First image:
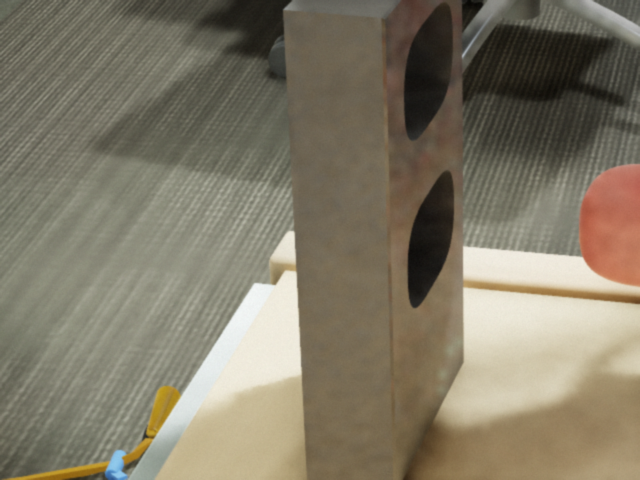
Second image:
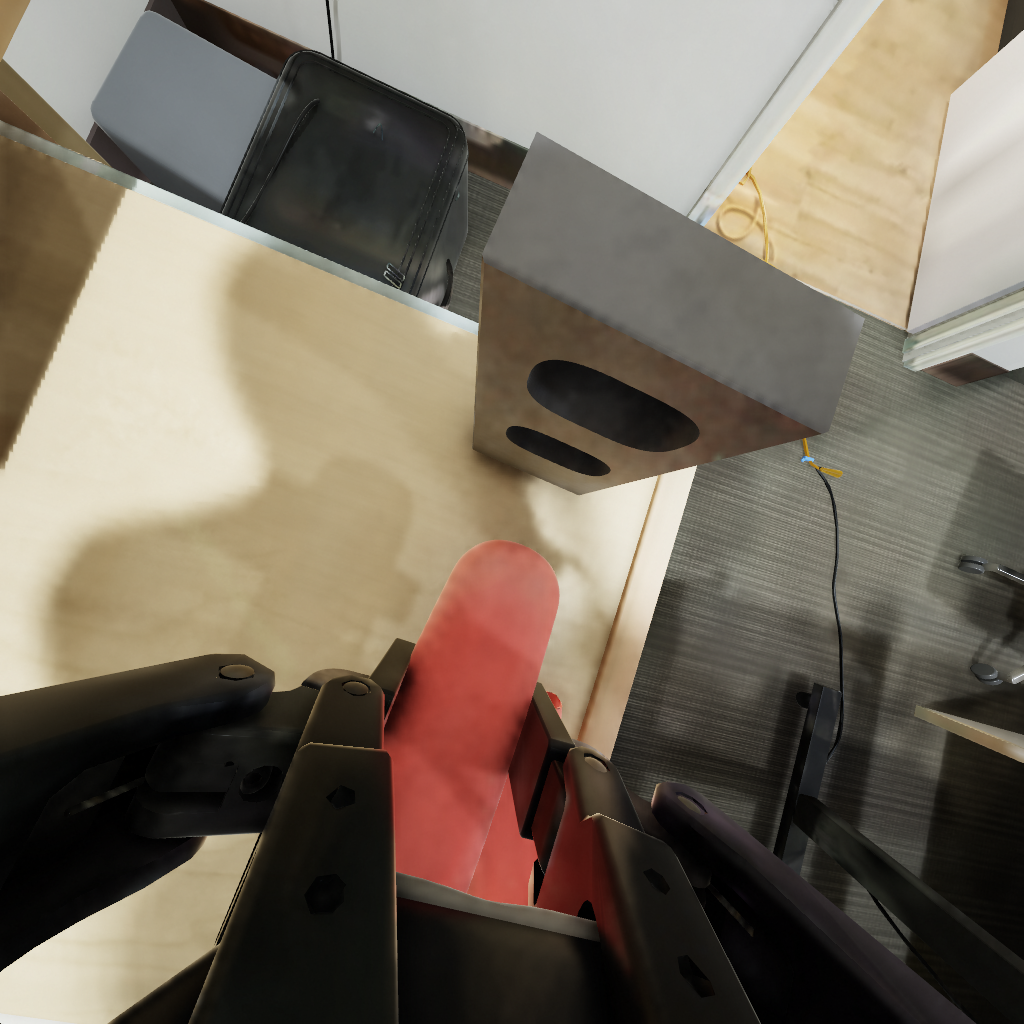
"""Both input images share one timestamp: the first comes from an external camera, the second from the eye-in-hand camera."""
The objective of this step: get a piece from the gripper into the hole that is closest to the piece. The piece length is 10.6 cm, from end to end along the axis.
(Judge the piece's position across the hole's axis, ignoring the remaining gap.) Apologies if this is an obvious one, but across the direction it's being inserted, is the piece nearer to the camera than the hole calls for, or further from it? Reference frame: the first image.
nearer

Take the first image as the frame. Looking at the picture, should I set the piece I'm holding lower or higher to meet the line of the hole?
lower
